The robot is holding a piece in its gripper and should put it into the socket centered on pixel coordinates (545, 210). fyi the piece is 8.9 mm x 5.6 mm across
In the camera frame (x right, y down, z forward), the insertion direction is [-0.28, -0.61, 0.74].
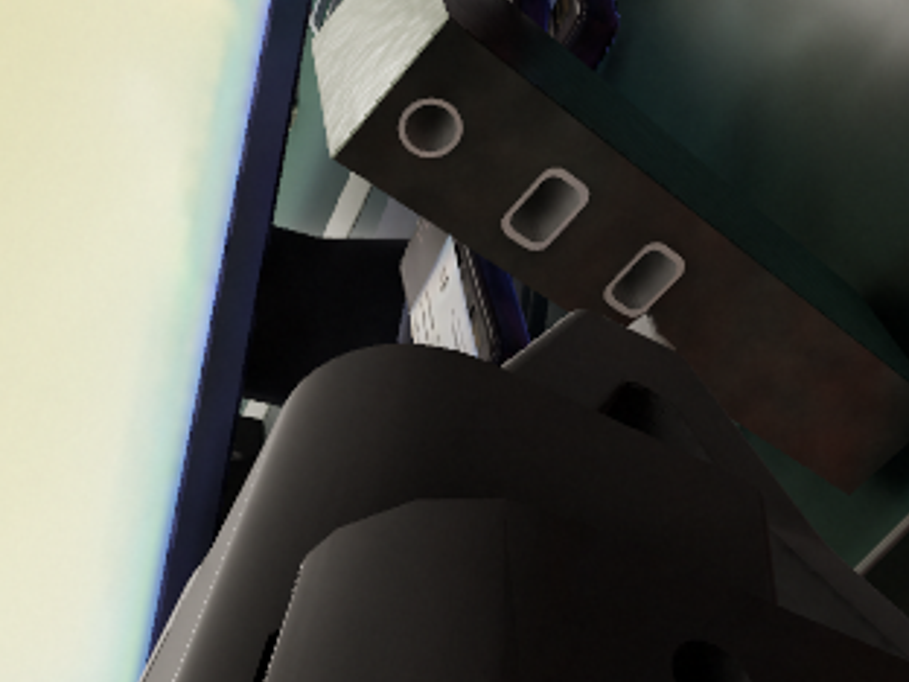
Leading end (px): (629, 329)
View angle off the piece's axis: 41 degrees
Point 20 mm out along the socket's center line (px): (579, 290)
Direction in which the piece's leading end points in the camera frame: [-0.21, -0.67, 0.71]
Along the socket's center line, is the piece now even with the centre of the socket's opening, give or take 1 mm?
No
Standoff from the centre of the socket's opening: 22.5 mm
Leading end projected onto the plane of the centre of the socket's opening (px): (587, 237)
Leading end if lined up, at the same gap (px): (584, 301)
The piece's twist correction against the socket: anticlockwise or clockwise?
The twist correction is anticlockwise.
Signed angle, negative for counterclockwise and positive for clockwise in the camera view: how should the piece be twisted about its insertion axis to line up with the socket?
-9°
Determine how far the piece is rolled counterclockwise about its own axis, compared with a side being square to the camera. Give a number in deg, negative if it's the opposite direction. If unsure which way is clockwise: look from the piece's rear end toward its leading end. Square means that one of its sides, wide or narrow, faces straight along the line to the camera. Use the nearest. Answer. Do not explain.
23
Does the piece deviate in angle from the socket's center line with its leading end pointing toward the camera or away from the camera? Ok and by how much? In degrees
Toward, 2 degrees
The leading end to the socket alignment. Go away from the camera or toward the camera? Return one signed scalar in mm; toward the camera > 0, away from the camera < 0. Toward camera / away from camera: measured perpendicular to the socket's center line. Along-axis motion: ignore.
6.7
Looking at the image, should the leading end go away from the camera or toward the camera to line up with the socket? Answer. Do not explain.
Toward
